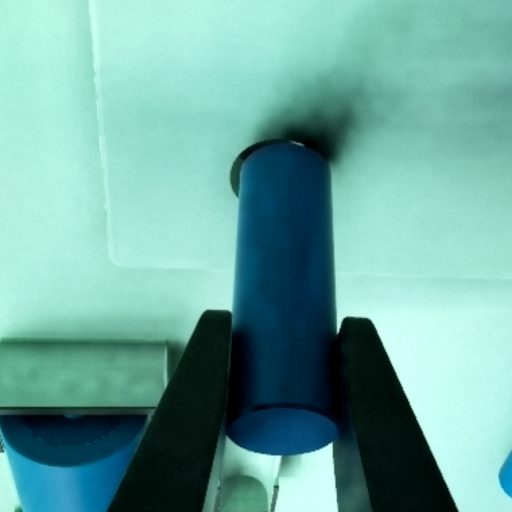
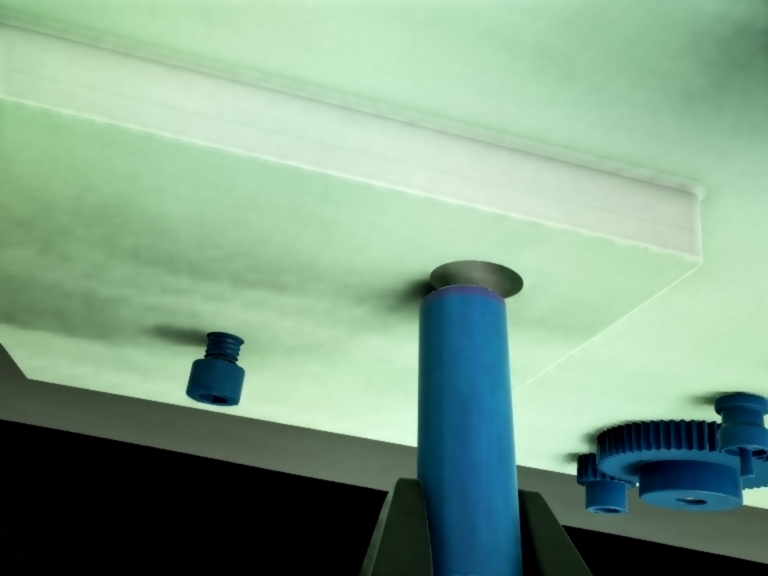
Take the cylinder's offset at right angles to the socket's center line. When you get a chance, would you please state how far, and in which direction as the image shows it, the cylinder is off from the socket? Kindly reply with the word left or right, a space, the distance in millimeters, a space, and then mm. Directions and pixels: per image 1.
right 1.7 mm
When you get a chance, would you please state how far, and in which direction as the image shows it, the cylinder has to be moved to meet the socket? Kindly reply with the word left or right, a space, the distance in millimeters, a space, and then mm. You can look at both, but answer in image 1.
left 1.7 mm
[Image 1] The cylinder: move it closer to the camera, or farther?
Farther
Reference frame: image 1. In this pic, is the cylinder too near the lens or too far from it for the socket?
Too near
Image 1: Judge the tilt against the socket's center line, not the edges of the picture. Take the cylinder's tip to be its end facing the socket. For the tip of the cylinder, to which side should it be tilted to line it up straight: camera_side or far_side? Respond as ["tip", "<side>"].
["tip", "far_side"]
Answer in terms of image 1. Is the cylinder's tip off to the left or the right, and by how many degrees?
The right, 5°
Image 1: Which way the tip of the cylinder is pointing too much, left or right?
It points too much to the right.
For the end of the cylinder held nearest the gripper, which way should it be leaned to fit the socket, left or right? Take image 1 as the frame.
right
